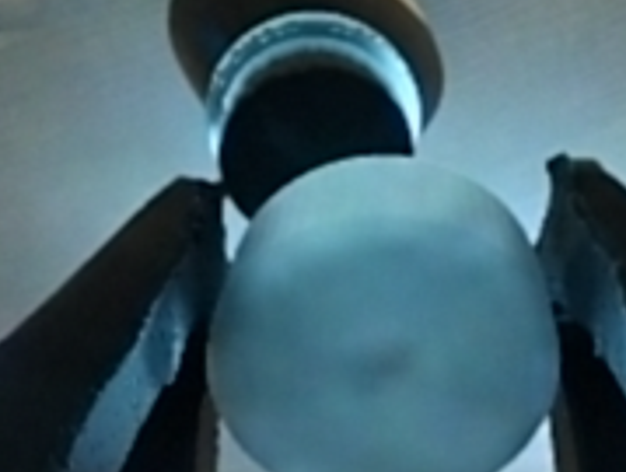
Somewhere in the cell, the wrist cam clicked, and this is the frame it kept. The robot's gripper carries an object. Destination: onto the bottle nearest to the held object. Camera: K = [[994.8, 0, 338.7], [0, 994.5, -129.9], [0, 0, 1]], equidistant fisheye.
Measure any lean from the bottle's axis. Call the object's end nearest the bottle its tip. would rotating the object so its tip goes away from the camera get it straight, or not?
no
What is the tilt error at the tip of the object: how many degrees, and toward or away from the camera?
4° away from the camera
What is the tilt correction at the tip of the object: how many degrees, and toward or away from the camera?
4° toward the camera
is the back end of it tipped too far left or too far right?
left
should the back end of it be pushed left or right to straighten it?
right
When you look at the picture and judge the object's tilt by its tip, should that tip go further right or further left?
The tip should go further left.
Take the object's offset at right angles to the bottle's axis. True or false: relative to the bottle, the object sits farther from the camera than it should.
True
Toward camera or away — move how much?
3.1 mm toward the camera.
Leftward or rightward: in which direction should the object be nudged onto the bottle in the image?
Leftward
